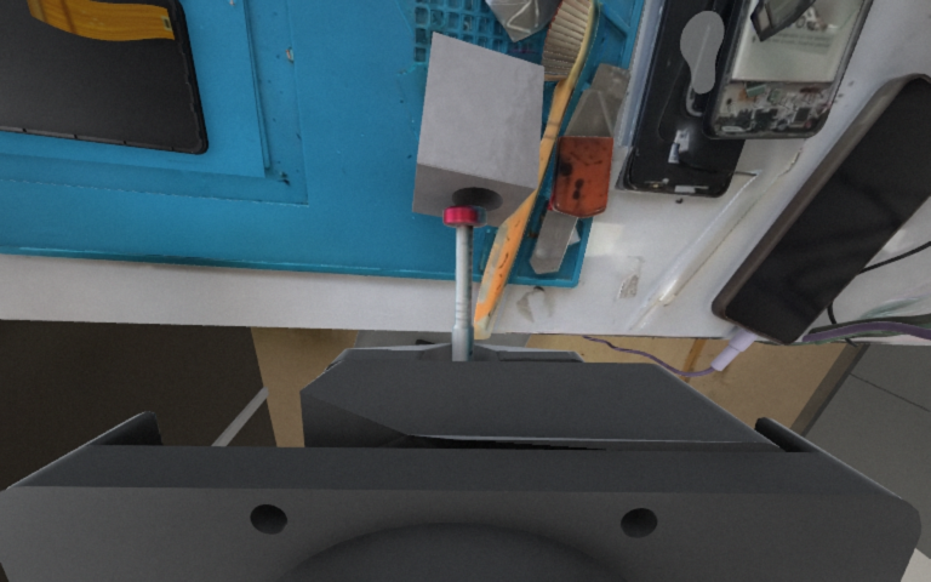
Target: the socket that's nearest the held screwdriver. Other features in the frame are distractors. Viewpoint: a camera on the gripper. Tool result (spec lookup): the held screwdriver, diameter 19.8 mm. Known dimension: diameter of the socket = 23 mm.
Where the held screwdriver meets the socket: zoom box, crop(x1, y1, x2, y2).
crop(380, 150, 620, 390)
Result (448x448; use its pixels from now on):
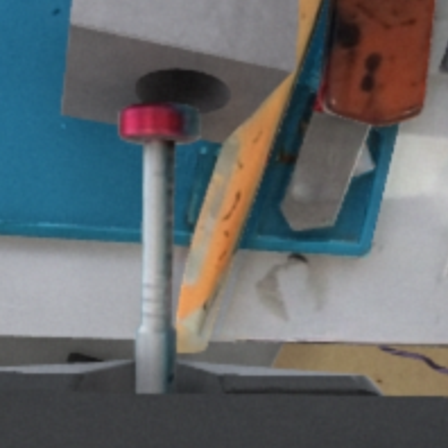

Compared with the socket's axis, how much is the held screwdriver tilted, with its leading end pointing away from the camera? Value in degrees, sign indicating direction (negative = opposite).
-13

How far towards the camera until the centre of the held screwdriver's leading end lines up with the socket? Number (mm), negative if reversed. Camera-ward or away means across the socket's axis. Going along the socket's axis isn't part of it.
1.7

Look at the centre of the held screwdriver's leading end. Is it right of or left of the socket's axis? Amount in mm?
4.9 mm left

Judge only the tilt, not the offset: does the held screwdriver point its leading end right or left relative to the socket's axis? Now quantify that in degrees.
4° left

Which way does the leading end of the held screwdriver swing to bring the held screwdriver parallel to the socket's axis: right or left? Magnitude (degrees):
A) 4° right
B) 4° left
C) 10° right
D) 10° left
A

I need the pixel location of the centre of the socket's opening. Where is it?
(182, 93)

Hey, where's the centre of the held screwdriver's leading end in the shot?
(160, 110)

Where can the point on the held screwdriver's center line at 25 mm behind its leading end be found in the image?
(158, 214)

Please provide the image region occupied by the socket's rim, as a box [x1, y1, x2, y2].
[133, 68, 231, 114]

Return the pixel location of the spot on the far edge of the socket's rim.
(179, 114)

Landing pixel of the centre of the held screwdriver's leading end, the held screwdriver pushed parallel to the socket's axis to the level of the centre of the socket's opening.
(161, 95)

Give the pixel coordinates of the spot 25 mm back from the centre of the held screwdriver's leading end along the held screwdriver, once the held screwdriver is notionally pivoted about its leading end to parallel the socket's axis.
(150, 211)

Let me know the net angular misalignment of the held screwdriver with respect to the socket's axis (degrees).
14
